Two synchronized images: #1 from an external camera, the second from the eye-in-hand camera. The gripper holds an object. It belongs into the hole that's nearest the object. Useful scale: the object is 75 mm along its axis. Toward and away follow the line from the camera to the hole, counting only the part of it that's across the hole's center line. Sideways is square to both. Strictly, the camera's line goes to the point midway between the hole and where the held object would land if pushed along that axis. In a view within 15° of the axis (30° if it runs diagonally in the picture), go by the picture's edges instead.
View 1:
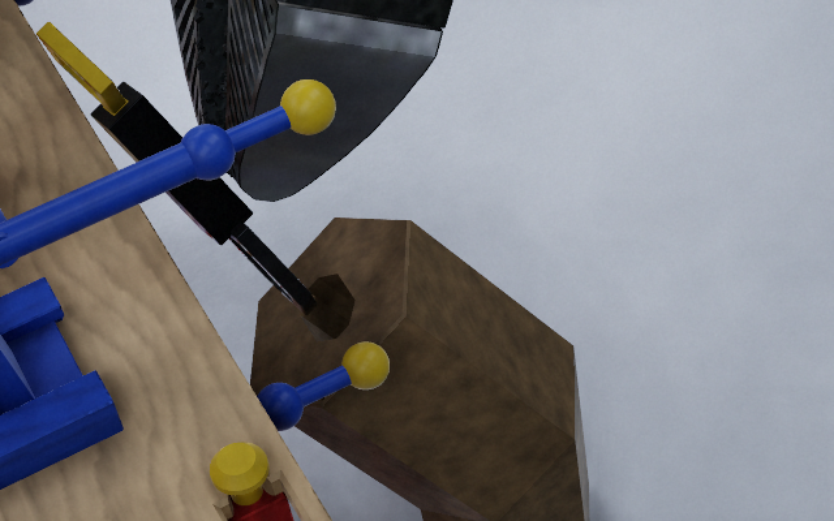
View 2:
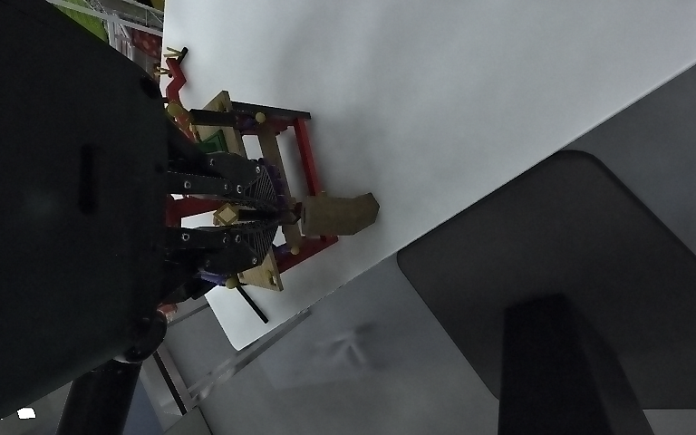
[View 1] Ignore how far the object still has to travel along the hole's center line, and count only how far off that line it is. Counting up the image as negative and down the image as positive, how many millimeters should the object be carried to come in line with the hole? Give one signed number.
-2.0 mm

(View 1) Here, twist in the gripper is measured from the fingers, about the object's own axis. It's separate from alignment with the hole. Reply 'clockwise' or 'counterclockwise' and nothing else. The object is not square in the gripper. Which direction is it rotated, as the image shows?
counterclockwise

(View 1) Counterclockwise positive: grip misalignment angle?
+11°

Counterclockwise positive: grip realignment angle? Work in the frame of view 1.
-11°

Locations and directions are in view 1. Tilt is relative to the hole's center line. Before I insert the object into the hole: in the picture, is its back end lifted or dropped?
Lifted

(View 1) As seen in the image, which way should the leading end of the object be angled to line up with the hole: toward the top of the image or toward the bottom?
top

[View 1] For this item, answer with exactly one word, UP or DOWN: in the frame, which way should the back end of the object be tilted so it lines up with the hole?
DOWN

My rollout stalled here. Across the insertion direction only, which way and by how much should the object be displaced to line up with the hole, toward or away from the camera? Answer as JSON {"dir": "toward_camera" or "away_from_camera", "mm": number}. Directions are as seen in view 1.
{"dir": "away_from_camera", "mm": 1.3}

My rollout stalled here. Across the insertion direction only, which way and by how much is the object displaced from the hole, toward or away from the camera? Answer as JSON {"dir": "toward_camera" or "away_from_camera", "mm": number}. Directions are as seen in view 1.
{"dir": "toward_camera", "mm": 1.3}
